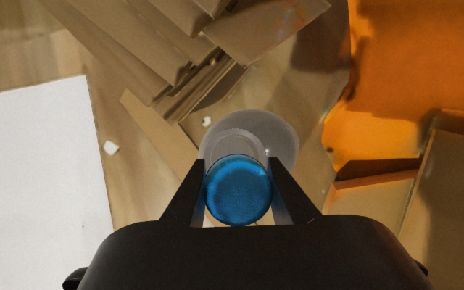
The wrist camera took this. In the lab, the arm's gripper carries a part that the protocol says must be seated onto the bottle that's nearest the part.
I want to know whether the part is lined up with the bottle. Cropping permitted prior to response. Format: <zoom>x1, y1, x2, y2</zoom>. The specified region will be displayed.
<zoom>150, 100, 340, 290</zoom>
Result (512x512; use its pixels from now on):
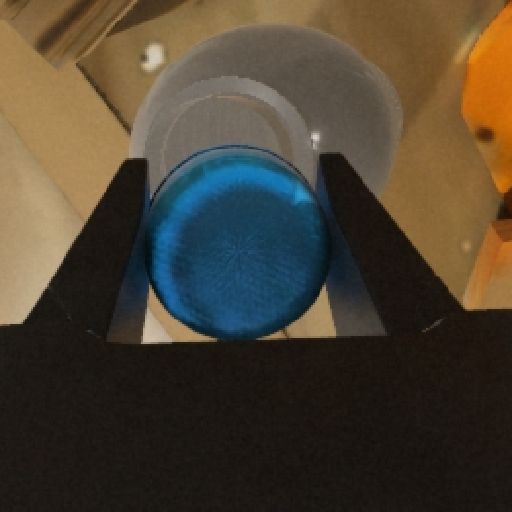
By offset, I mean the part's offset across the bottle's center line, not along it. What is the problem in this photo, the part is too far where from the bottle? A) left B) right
B
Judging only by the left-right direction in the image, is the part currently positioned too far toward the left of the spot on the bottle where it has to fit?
No
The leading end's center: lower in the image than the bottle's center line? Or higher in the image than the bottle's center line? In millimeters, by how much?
lower, 11 mm
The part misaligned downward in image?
Yes
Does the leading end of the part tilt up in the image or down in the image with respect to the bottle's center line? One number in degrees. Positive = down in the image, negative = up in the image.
1
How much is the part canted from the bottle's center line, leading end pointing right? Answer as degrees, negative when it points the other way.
-12
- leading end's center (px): (234, 231)
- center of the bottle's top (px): (213, 166)
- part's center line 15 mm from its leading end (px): (239, 249)
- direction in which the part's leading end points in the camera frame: [-0.04, -0.07, 1.00]
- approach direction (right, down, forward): [0.18, -0.09, 0.98]
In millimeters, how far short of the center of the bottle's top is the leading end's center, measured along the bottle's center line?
Hard to tell from nearly end-on: about 1 to 18 mm. A side view would settle it.
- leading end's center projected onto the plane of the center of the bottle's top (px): (238, 226)
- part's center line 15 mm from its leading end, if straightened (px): (219, 250)
